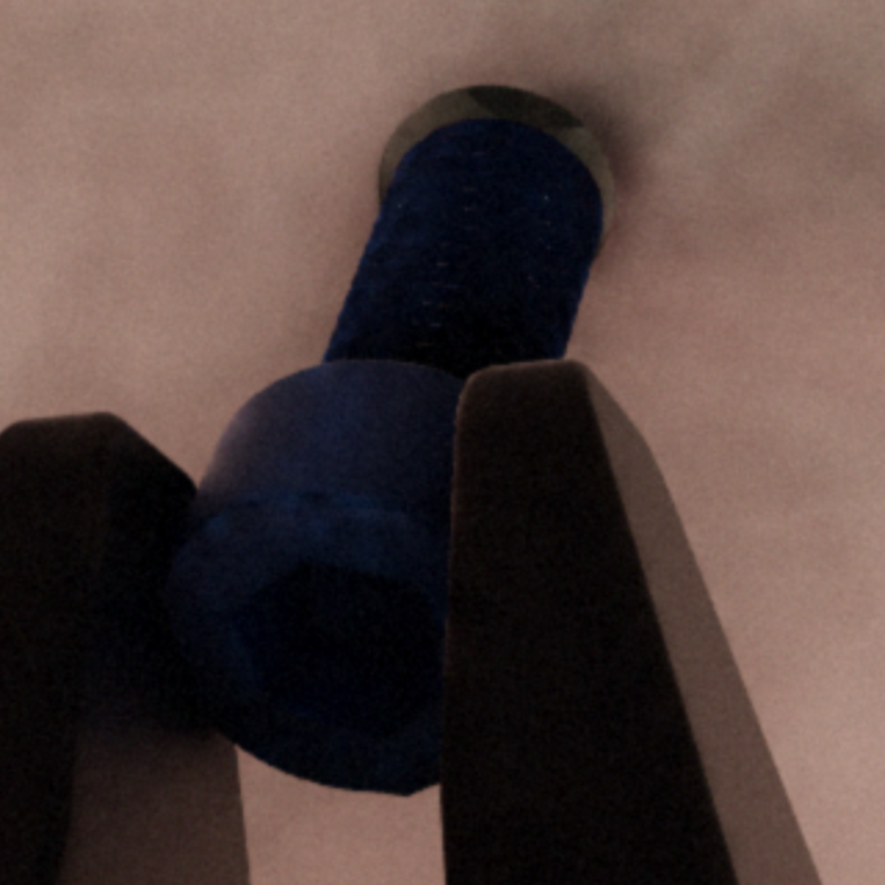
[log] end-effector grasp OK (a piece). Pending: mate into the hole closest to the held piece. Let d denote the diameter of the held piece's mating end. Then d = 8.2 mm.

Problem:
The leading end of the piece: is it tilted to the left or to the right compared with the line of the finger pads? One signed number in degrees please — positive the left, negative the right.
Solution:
-2
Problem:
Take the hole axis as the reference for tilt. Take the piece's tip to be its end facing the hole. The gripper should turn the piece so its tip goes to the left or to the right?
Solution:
So the tip goes to the left.
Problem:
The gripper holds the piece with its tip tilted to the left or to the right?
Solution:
The tip is tilted to the right.
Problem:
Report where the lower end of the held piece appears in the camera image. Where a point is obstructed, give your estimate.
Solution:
[498, 203]
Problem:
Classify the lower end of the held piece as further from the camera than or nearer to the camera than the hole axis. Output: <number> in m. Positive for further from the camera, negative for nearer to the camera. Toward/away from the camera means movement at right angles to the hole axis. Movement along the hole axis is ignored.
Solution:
-0.0002
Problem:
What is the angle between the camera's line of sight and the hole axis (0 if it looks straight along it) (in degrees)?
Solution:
30
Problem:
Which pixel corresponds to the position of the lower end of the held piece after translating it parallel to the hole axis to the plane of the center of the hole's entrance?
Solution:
[502, 192]
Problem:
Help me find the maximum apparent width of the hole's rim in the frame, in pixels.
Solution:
235
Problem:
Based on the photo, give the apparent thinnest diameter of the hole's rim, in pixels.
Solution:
204
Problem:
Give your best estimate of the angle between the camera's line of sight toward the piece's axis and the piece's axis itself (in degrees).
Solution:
34
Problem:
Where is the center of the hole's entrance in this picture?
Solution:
[496, 194]
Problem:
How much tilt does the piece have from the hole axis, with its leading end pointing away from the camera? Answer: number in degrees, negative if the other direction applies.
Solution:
-4
